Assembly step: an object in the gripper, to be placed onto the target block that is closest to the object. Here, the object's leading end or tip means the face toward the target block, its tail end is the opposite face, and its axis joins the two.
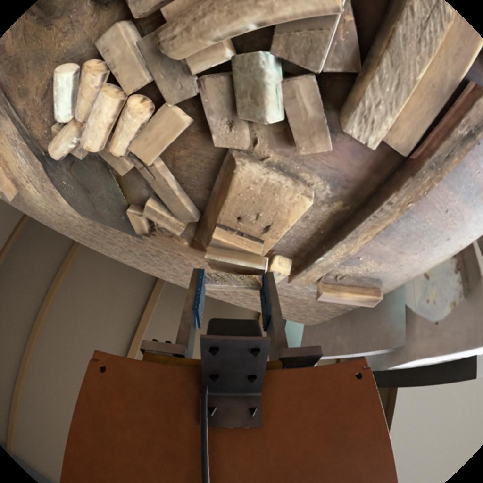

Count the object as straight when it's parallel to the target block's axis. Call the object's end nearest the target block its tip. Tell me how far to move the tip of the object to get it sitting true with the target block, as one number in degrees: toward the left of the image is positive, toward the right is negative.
-14°

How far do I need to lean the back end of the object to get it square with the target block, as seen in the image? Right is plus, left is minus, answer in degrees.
-14°

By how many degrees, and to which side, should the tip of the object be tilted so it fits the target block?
14° to the right

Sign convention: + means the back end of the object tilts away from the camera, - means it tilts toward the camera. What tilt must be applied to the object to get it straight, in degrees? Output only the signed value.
-10

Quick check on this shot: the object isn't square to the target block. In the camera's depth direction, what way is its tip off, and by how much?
Toward the camera, 10°

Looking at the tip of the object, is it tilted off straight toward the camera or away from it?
Toward
